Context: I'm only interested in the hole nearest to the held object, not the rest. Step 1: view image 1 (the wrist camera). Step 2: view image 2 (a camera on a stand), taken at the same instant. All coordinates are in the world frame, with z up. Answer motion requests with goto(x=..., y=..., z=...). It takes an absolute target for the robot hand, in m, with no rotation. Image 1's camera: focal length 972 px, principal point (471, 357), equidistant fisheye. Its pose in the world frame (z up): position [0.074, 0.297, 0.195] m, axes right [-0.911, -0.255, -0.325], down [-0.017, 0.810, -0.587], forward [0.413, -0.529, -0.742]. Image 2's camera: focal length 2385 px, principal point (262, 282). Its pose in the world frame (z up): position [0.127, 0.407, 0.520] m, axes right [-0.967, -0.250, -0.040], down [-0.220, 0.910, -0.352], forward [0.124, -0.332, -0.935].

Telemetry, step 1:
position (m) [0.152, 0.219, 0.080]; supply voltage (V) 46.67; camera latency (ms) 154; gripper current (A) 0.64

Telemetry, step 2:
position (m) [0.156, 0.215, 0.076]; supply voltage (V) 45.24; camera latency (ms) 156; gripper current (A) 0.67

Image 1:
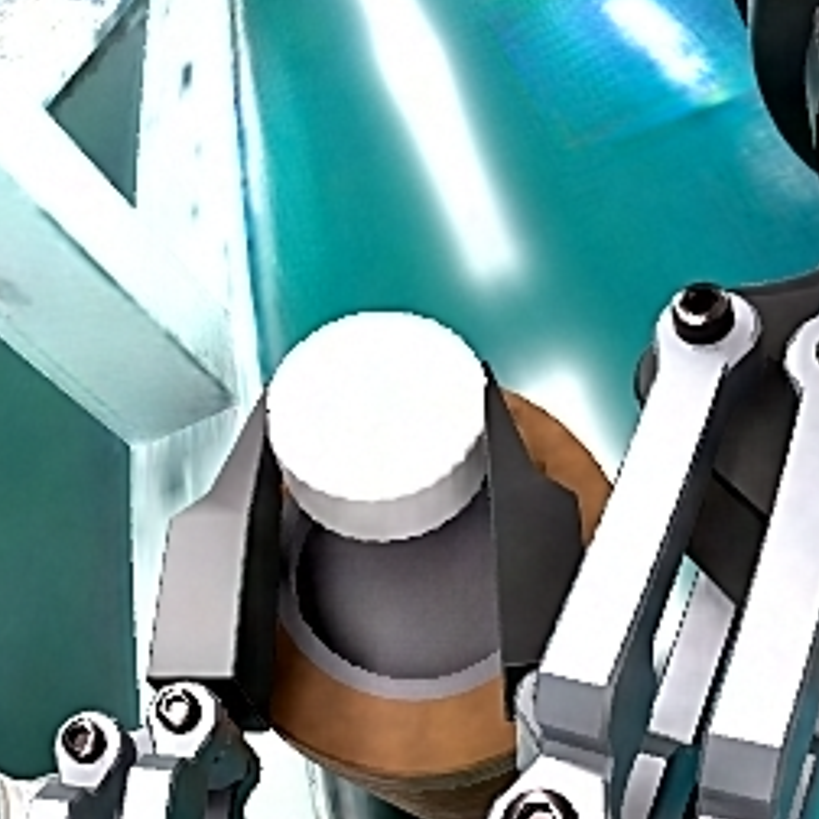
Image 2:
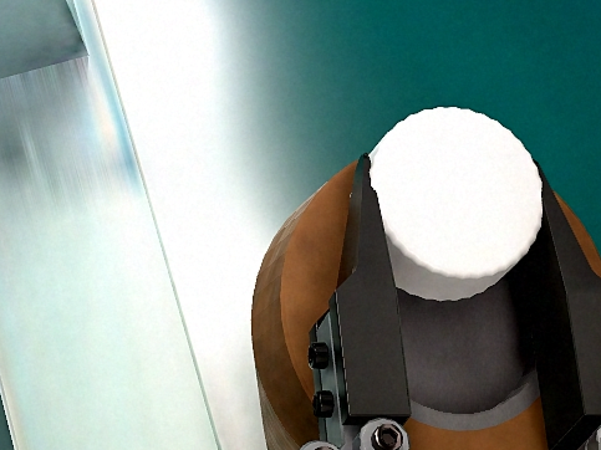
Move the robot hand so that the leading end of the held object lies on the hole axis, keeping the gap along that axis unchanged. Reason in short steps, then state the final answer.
Now at [0.156, 0.215, 0.076]
Move by [-0.009, 0.017, -0.003]
x: 0.156 - 0.009 = 0.147
y: 0.215 + 0.017 = 0.232
z: 0.076 - 0.003 = 0.073
Answer: goto(x=0.147, y=0.232, z=0.073)
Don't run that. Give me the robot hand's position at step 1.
[0.152, 0.219, 0.080]
